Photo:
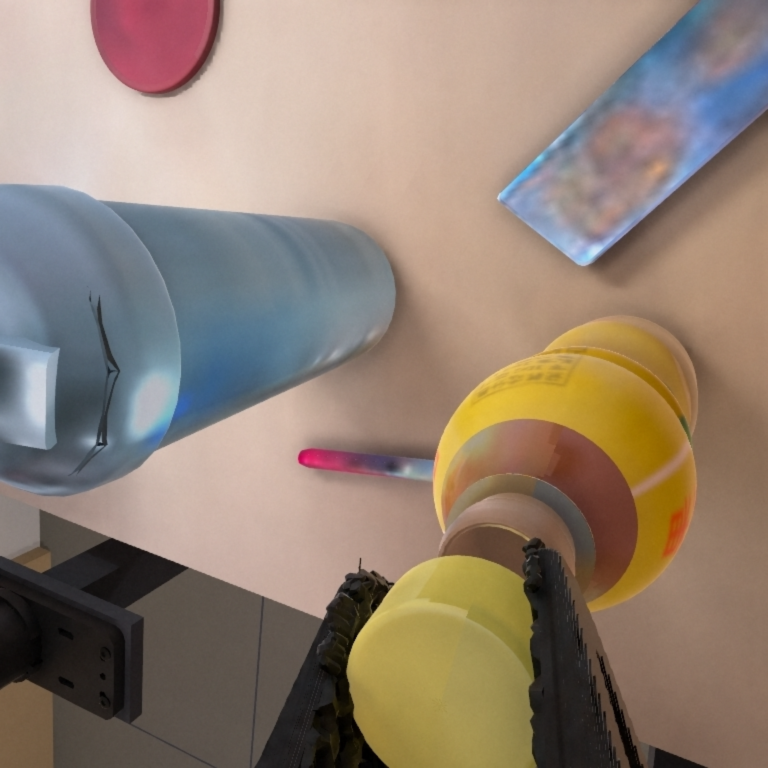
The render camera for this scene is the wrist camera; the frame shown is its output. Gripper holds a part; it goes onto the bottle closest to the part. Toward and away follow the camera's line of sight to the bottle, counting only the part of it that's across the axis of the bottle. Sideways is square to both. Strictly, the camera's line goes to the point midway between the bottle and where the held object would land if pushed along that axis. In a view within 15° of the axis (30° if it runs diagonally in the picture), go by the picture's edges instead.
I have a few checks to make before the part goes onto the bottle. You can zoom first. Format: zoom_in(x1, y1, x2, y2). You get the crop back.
zoom_in(330, 408, 690, 768)
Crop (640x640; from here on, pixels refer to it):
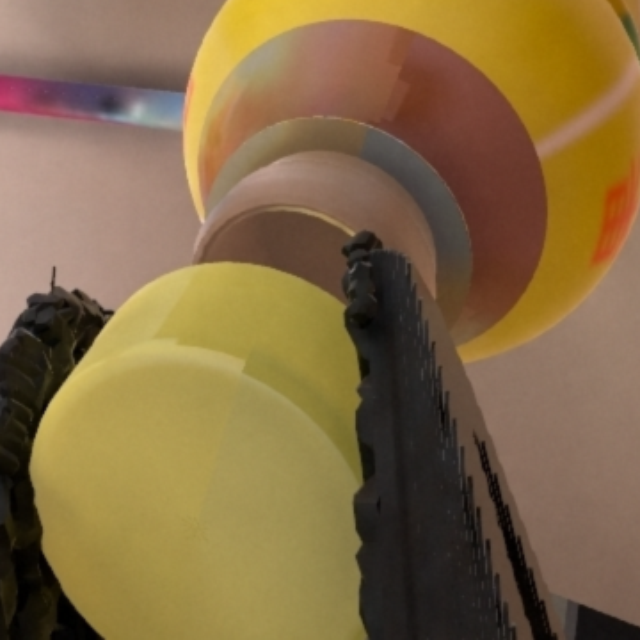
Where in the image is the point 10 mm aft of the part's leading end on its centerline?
[219, 481]
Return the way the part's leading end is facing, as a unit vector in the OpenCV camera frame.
[0.36, -0.14, 0.92]
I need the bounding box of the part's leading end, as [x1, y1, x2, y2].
[91, 261, 422, 581]
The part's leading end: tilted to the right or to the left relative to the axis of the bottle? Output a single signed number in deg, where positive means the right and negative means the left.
-2
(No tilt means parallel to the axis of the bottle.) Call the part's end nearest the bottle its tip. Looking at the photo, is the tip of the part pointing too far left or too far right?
It's pointing too far left.
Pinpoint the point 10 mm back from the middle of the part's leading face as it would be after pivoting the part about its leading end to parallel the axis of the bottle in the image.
[211, 484]
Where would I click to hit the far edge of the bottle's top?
[245, 387]
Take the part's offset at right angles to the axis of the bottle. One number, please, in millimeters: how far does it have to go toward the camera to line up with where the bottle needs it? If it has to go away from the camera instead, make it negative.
-2.5 mm
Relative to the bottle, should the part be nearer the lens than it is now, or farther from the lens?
Farther
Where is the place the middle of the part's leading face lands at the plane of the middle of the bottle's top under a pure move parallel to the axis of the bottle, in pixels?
[322, 299]
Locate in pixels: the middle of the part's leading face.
[248, 422]
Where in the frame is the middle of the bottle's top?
[295, 305]
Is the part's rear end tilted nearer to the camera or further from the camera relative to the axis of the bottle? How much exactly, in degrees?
4 deg nearer
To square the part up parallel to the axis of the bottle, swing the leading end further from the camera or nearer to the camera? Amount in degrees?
4 deg nearer
